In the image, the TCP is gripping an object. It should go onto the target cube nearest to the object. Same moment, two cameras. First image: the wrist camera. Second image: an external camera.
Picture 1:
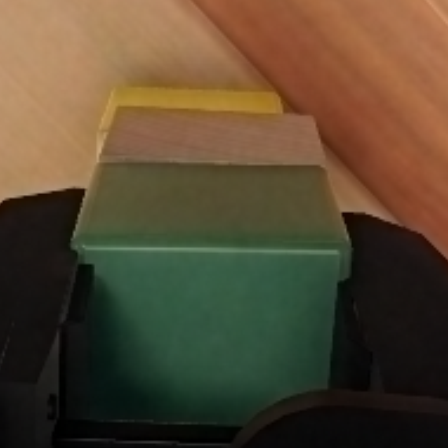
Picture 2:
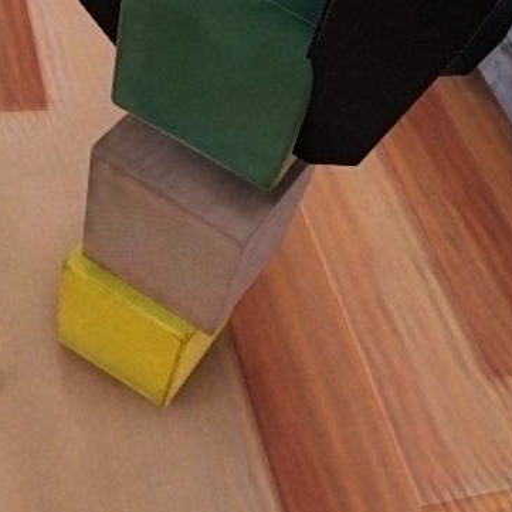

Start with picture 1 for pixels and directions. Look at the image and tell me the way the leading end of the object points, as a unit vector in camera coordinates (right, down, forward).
[-0.05, -0.30, 0.95]
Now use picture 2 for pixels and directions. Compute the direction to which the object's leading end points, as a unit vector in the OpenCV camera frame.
[-0.16, 0.52, 0.84]
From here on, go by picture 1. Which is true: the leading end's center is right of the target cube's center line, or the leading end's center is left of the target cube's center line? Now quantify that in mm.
Right, 0.1 mm
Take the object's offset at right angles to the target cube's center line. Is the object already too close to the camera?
Yes
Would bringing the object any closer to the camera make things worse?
Yes
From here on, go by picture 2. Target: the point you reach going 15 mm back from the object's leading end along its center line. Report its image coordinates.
(255, 17)
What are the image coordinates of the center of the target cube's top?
(214, 141)
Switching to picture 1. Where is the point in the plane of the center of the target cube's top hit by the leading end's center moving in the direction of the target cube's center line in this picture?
(209, 250)
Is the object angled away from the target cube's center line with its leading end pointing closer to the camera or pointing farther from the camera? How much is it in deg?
Closer, 0.5°
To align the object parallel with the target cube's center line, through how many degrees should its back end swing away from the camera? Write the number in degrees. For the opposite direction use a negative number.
-0.5
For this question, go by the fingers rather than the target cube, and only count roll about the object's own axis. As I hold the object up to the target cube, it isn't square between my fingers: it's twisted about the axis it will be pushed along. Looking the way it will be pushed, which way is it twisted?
Counterclockwise
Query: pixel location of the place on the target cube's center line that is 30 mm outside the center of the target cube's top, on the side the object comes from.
(206, 364)
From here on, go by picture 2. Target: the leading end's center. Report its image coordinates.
(232, 96)
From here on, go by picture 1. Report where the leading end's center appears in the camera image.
(209, 272)
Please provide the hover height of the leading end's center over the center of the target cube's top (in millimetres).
8.2 mm
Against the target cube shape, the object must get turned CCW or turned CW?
CW
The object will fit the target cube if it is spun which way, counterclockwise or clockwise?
clockwise
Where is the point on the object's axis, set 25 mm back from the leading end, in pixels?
(209, 358)
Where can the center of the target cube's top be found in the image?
(208, 268)
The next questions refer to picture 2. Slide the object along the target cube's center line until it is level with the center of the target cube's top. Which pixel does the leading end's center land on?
(222, 133)
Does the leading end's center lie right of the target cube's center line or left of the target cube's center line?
Right
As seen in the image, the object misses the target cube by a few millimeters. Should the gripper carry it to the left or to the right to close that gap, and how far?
To the left, 0.9 mm
